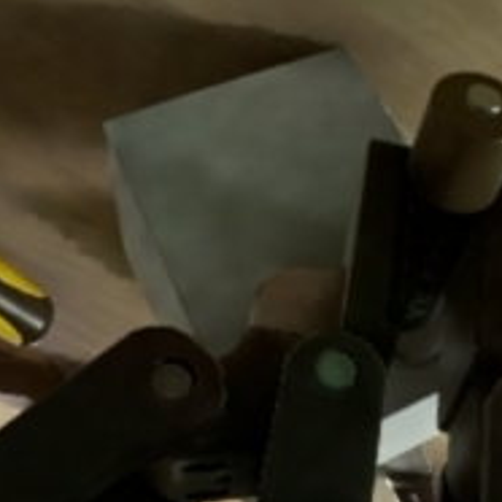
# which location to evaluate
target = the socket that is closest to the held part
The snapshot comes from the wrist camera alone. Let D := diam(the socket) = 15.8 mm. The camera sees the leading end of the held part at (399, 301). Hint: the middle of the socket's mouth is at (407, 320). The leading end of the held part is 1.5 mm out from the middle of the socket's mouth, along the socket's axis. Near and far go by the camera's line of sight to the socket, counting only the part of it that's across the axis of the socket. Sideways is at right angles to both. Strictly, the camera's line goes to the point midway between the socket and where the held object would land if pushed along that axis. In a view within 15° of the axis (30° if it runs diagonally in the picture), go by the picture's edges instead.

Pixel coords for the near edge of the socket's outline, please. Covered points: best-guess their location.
(389, 355)
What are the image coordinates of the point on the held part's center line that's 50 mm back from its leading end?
(484, 98)
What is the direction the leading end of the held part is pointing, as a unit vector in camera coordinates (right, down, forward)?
[-0.22, 0.61, 0.76]
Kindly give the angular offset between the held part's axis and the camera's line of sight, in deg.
37°
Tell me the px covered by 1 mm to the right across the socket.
5.5
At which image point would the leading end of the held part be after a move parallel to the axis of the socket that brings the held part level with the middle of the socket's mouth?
(397, 305)
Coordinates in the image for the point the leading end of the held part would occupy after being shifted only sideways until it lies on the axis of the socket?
(409, 317)
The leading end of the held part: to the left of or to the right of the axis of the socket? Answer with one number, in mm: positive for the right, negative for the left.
-2.9
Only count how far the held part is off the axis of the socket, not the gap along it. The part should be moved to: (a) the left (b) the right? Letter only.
b
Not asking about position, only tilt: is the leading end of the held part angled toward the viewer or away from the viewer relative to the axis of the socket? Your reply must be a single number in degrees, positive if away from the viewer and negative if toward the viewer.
-9
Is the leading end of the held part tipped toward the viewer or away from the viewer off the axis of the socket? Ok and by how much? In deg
toward, 9°
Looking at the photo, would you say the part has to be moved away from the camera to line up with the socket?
No
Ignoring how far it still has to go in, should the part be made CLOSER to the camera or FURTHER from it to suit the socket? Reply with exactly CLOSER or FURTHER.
CLOSER
